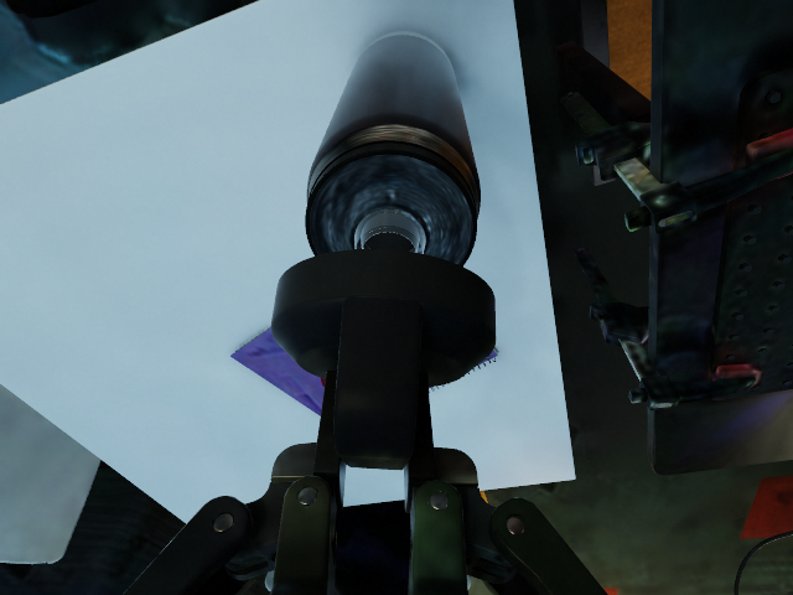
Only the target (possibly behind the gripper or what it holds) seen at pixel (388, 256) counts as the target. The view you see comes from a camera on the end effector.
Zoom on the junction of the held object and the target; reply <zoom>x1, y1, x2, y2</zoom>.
<zoom>240, 100, 620, 480</zoom>
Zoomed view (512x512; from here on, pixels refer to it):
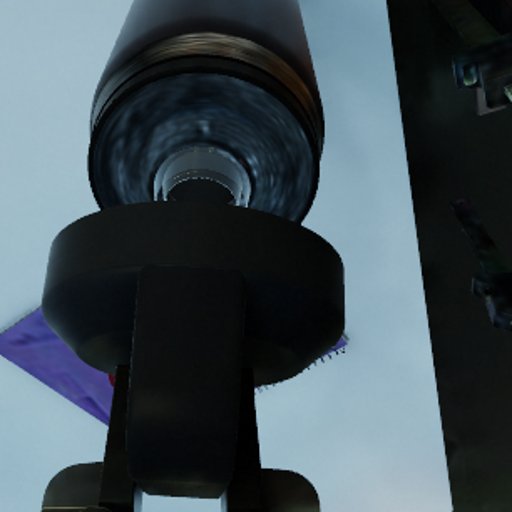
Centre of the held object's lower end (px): (196, 273)
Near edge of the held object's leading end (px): (204, 200)
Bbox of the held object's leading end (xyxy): [50, 199, 343, 321]
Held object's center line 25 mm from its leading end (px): (190, 366)
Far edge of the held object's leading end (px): (191, 320)
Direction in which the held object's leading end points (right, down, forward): [0.05, -0.91, 0.41]
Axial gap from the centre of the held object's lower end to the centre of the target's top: 34.2 mm
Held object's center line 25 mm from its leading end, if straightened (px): (191, 343)
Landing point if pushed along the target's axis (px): (202, 200)
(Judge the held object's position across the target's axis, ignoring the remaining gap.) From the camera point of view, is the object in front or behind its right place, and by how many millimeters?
In front, 3.7 mm
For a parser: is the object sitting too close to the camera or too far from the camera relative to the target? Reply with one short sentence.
It is too close to the camera.
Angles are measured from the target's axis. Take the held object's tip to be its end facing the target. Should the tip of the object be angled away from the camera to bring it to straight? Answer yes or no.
yes
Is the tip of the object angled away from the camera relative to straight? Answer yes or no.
no
